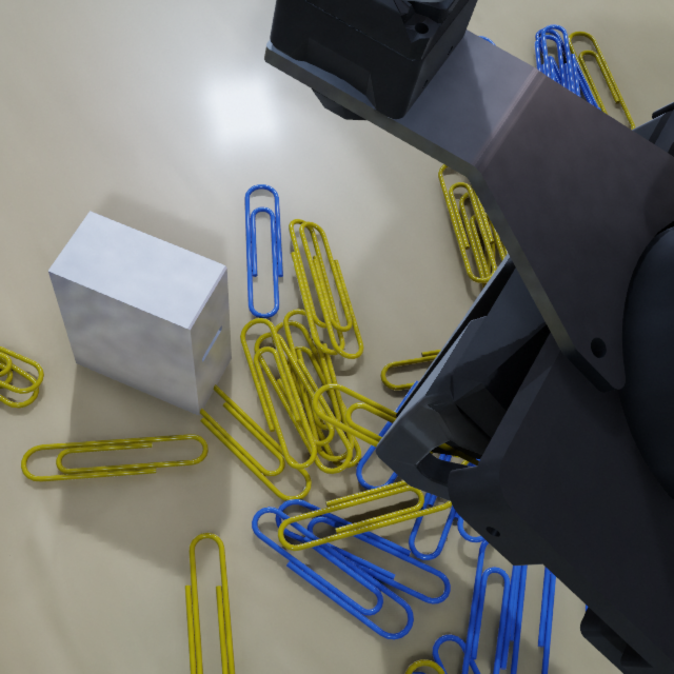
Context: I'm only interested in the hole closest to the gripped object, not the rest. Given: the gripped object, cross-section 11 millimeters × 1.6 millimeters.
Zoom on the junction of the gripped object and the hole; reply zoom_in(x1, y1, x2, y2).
zoom_in(130, 220, 490, 580)
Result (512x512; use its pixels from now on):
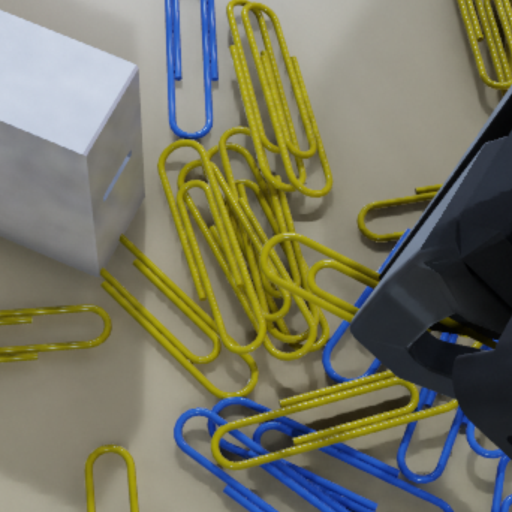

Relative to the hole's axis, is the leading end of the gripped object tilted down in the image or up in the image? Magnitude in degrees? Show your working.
Leading end at [263, 246]
30 mm back along its center line: [411, 321]
If it were straight, that would be at [417, 310]
The difference has a component of 12.2 px down in the image
At about 5.65 px/mm, that's 12.2 / 5.65 = 2.2 mm
Its tail end leans asin(2.2 / 30) = 4° that way, so its leading end points up in the image
Final answer: 4° up

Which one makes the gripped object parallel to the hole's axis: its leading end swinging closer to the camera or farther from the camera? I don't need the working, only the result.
closer

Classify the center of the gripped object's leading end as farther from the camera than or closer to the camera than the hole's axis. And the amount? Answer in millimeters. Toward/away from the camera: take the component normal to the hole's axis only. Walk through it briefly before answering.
Leading end at [263, 246], hole at [117, 175]
Gap along the axis ≈ 31.5 mm
Pushed straight in, it lands at [106, 181]
Its miss has a component of 7.7 px closer to the camera
Scale that way ≈ 1.4 px/mm
Offset = 7.7 / 1.4 = 5.5 mm
Final answer: 5.5 mm closer

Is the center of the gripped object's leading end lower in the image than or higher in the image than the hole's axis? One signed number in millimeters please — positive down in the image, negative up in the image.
1.8

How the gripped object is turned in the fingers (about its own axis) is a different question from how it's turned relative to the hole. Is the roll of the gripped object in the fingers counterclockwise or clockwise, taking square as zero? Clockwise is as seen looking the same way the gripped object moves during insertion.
counterclockwise

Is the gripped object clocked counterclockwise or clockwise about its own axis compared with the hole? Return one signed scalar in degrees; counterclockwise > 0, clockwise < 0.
3

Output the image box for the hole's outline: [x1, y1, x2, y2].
[103, 150, 131, 201]

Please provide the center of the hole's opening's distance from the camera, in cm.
29.4 cm

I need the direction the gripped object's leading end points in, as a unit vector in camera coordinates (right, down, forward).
[-0.88, -0.43, 0.21]

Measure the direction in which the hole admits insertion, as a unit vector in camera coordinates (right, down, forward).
[-0.92, -0.37, 0.16]

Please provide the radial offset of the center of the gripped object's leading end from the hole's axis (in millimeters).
5.8
